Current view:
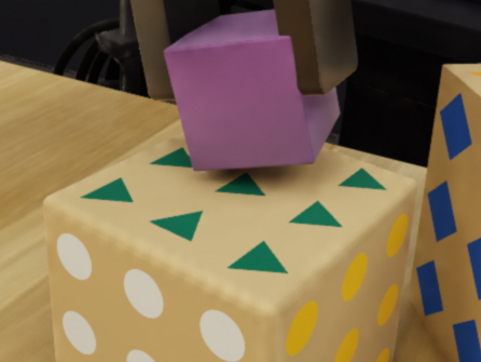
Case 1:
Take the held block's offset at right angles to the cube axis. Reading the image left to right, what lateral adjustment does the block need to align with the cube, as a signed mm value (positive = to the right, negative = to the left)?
-5.4 mm
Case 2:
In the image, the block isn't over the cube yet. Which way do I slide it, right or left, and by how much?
Left, 5.4 mm
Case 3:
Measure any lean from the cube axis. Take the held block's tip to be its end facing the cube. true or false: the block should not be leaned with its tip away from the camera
false
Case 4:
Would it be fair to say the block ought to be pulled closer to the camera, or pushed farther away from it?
pulled
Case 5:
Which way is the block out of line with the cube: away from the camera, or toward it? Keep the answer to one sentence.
It is out of line away from the camera.
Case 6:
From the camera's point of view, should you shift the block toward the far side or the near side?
The near side
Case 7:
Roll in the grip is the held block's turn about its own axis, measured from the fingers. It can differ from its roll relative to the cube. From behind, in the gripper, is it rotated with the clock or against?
against
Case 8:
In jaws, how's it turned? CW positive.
-7.8°
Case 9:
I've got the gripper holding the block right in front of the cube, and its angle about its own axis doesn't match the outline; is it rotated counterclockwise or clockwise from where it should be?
It's rotated 19.8° counterclockwise from where it should be.
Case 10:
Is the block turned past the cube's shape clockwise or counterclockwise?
counterclockwise
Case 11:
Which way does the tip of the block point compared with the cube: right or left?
Right
